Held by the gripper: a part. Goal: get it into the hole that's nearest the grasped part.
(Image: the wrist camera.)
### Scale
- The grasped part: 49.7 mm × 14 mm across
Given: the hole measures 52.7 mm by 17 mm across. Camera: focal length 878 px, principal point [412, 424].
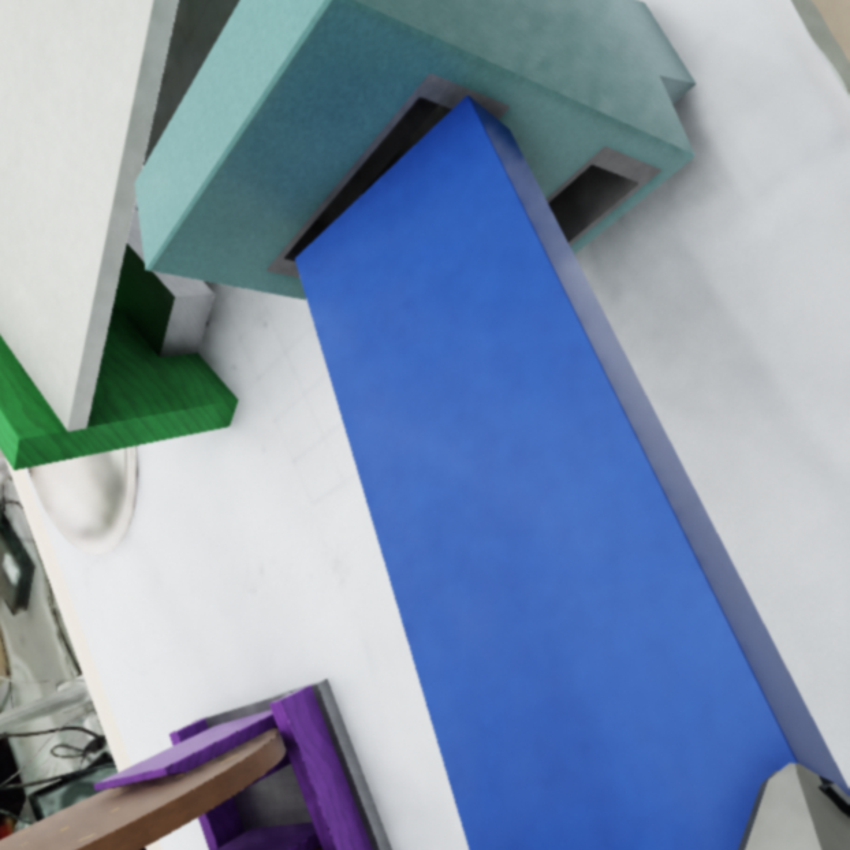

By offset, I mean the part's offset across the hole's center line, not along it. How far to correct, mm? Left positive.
4.0 mm
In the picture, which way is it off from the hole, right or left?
right
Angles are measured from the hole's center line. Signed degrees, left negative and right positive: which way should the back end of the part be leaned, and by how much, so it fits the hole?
-5°
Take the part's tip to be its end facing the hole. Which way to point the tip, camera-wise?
Toward the camera.
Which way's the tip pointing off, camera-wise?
Away from the camera.
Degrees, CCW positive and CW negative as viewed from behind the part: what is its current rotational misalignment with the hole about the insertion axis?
-13°
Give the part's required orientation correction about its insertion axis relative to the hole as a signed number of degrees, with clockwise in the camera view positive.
-13°
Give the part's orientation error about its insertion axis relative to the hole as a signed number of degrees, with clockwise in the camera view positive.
13°
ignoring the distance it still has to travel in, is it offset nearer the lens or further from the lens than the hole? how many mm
nearer the lens, 5.1 mm
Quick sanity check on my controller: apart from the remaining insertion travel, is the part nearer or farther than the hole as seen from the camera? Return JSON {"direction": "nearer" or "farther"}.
{"direction": "nearer"}
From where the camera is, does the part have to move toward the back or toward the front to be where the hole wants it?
back
